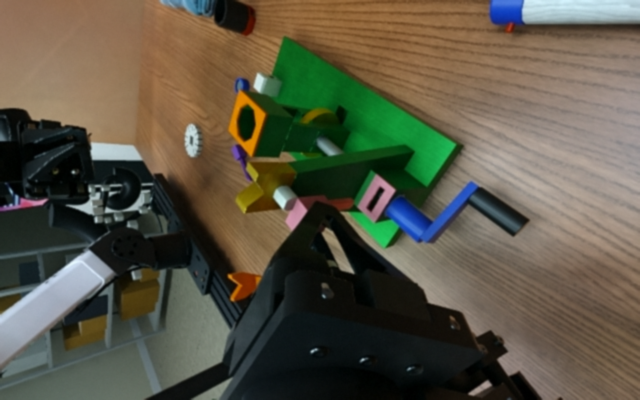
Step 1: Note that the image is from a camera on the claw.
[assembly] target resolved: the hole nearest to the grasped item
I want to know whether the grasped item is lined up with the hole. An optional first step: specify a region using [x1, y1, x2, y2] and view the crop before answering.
[260, 140, 390, 270]
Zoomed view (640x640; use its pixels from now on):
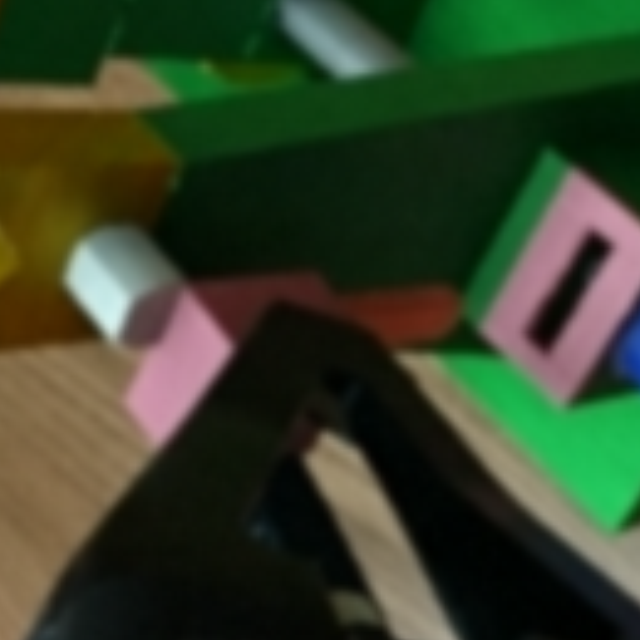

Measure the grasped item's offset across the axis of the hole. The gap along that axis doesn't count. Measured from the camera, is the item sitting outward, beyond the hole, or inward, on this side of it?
Outward

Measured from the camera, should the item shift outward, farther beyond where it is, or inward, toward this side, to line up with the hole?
Inward

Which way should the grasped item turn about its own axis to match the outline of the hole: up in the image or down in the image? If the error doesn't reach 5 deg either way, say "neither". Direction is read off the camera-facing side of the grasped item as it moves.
neither

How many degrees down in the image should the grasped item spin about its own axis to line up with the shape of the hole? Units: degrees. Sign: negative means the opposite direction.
-3.1
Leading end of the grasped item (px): (432, 346)
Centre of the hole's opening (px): (567, 290)
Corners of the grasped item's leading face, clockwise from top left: (456, 285), (472, 303), (409, 404), (393, 386)
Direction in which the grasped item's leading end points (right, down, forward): [0.73, -0.07, 0.68]
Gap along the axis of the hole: 30.0 mm
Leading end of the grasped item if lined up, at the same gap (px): (440, 306)
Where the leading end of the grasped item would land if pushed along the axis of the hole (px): (558, 327)
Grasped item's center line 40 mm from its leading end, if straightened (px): (217, 378)
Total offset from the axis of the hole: 5.9 mm
